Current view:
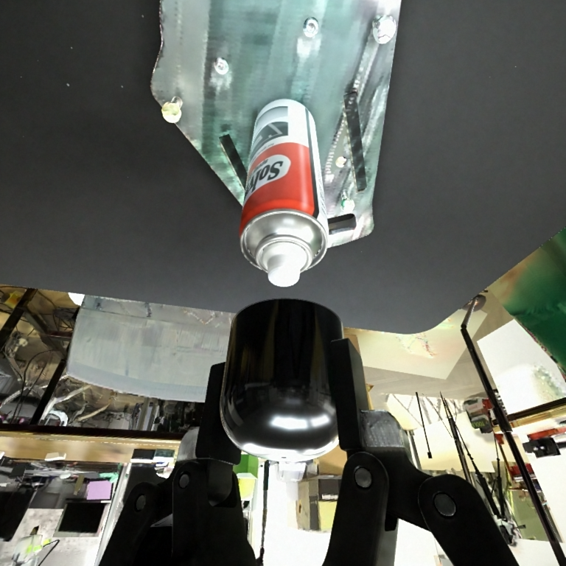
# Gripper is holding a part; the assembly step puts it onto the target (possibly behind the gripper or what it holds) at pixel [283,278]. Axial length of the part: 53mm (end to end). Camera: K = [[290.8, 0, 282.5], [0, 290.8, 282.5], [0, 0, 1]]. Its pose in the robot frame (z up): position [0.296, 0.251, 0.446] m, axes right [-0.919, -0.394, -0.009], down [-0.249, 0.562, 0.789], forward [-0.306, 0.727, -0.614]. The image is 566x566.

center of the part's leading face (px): (286, 330)
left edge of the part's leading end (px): (231, 329)
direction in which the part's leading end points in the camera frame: [0.03, -0.77, 0.63]
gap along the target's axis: 28.4 mm
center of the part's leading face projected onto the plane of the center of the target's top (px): (286, 283)
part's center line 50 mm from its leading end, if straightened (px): (286, 449)
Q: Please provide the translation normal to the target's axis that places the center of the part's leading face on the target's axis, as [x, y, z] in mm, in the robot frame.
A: [3.4, -3.4, 0.0]
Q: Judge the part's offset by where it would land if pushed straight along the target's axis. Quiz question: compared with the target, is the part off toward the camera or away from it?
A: Away from it
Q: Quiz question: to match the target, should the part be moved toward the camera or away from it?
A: Toward it
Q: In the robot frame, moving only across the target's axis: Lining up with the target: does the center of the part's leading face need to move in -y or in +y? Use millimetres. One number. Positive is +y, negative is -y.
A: -3.4
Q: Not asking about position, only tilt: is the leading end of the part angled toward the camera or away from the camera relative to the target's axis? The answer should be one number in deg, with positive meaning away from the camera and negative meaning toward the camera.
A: +1
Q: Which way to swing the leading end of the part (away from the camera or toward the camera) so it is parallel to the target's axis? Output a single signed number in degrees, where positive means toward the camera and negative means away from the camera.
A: +1
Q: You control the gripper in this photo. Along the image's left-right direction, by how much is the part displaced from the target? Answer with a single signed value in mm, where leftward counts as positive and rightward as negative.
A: -1.8 mm
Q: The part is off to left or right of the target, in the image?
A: Right
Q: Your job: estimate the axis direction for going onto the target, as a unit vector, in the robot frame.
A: [0.00, 0.00, -1.00]
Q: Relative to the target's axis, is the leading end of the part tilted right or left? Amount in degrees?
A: right, 1°
